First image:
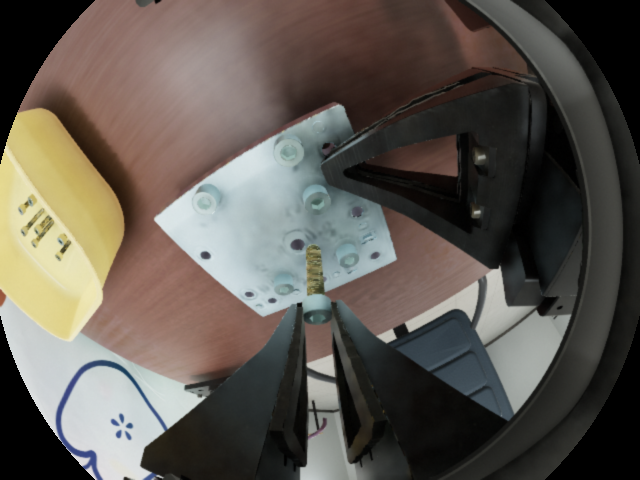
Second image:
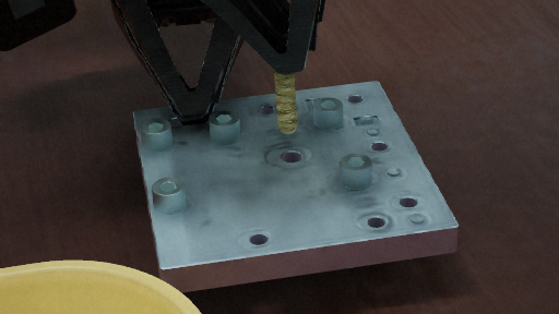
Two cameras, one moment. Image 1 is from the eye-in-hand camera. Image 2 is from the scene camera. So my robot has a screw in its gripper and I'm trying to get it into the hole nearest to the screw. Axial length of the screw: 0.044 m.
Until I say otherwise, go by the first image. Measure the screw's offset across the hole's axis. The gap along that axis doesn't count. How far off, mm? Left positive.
-8 mm

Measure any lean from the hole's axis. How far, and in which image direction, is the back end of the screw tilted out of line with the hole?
6° to the left

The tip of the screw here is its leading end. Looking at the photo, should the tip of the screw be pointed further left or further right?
It should be pointed further left.

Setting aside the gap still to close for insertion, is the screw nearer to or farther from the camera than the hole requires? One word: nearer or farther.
nearer

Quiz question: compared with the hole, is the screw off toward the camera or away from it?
Toward it
